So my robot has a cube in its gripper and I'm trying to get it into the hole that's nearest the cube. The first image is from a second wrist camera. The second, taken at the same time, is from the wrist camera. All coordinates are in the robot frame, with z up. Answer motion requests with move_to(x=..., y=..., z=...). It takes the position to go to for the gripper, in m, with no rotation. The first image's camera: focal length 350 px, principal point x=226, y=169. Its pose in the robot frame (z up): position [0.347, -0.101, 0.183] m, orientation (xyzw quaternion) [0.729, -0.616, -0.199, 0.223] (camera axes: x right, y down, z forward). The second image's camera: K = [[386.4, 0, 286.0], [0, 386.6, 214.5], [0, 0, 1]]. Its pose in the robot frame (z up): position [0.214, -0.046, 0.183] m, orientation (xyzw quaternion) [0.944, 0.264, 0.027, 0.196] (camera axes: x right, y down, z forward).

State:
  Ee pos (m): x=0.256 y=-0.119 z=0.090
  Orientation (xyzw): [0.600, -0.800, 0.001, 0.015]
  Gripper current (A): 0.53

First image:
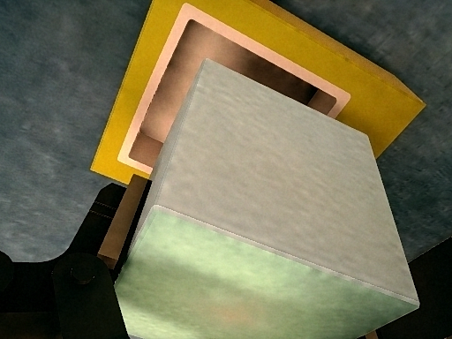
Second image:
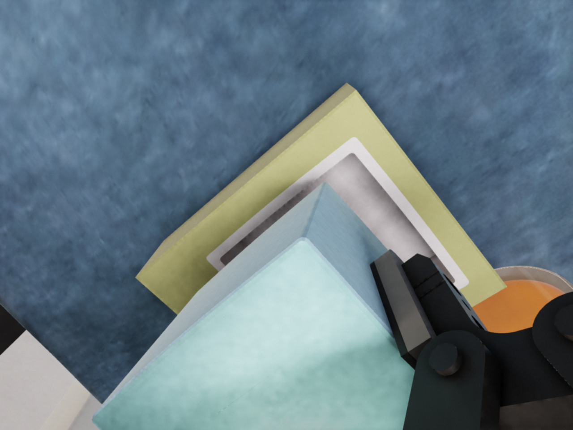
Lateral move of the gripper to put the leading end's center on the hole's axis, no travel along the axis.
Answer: move_to(x=0.260, y=-0.109, z=0.090)
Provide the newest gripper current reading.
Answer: 0.53 A
